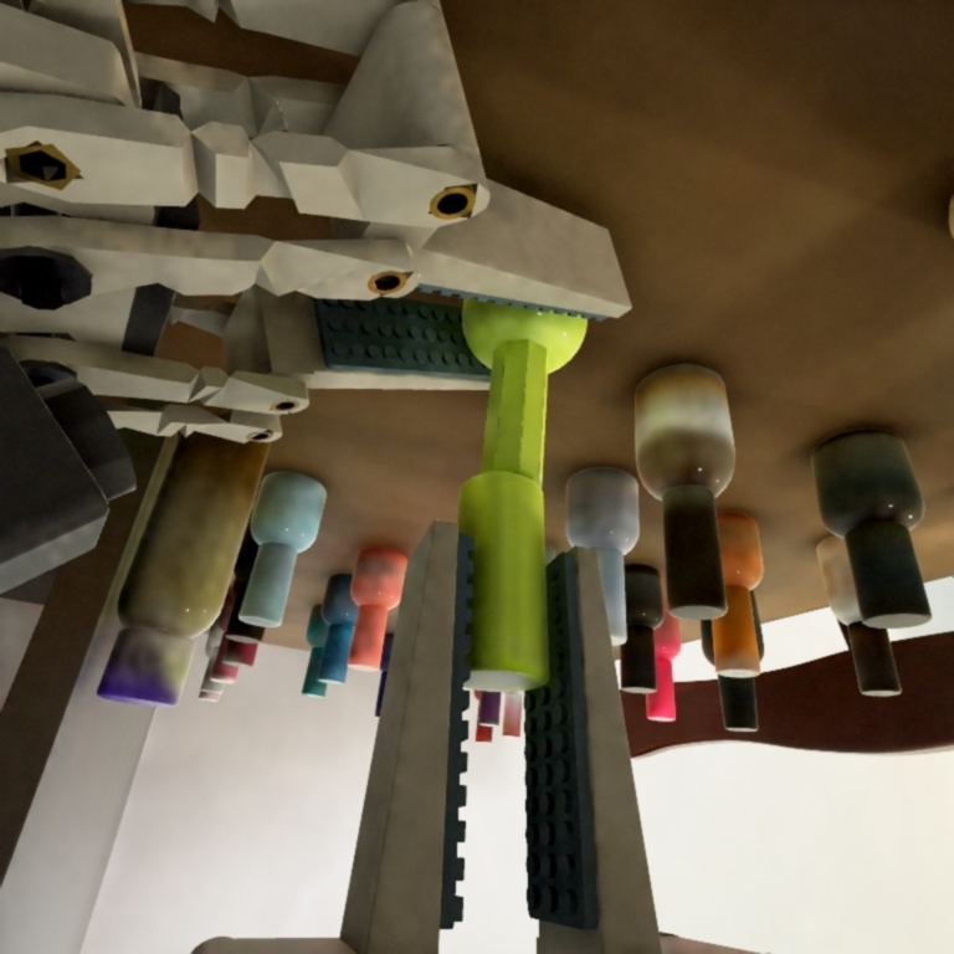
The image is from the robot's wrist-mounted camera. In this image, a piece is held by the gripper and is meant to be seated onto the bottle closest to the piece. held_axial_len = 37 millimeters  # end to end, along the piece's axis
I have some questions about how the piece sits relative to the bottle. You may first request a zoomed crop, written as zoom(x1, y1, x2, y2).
zoom(310, 320, 700, 710)
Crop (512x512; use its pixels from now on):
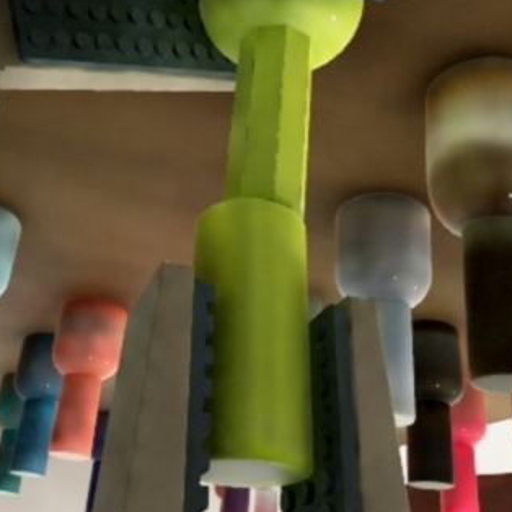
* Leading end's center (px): [249, 225]
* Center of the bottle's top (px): [263, 213]
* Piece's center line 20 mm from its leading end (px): [247, 350]
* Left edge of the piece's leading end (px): [194, 223]
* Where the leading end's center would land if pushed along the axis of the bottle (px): [251, 207]
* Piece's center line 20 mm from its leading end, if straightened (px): [239, 352]
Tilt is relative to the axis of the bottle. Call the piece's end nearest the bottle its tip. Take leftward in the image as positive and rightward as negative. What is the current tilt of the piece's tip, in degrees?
3°
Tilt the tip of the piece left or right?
Right
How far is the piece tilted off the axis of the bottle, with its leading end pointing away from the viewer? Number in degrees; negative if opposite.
3
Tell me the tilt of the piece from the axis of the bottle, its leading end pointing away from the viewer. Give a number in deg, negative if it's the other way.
3
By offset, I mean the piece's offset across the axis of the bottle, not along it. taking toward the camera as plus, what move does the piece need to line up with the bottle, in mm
-1.6 mm
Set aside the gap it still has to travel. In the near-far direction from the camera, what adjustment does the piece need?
Move it farther from the camera.
